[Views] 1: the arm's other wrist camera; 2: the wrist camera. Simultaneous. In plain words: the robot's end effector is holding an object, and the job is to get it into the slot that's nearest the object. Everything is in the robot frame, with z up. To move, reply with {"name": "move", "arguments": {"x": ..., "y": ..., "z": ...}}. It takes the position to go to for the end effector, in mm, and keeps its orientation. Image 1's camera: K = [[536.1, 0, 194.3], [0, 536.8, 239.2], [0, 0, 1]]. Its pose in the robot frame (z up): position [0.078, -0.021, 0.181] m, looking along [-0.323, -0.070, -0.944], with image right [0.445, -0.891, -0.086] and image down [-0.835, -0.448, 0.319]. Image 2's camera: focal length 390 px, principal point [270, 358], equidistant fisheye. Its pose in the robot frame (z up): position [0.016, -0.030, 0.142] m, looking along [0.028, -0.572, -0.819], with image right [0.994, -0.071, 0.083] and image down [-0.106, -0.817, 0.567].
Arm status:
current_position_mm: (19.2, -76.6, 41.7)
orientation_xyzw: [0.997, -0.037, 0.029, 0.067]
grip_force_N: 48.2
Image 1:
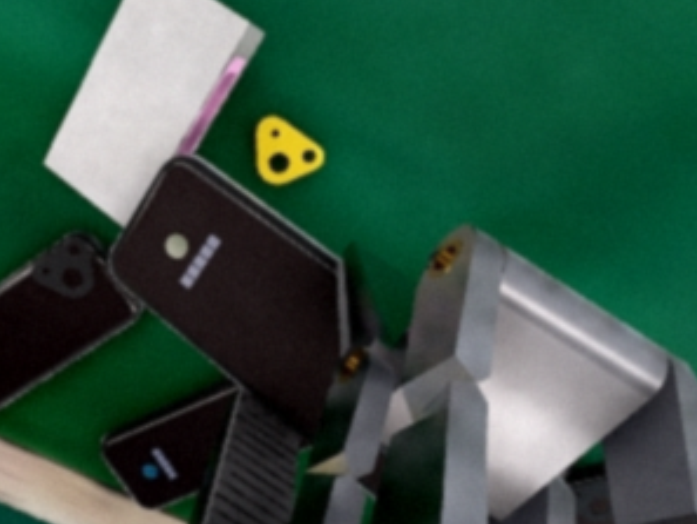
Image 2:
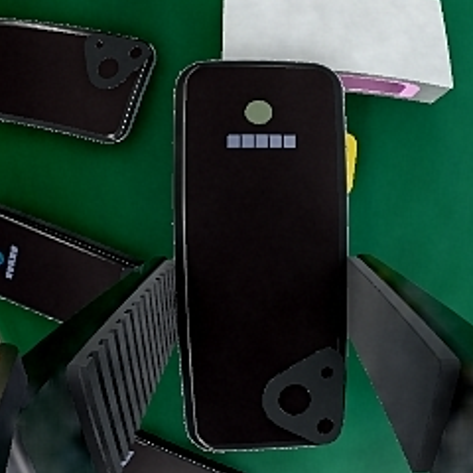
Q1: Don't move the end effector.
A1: {"name": "move", "arguments": {"x": 19.2, "y": -76.6, "z": 41.7}}
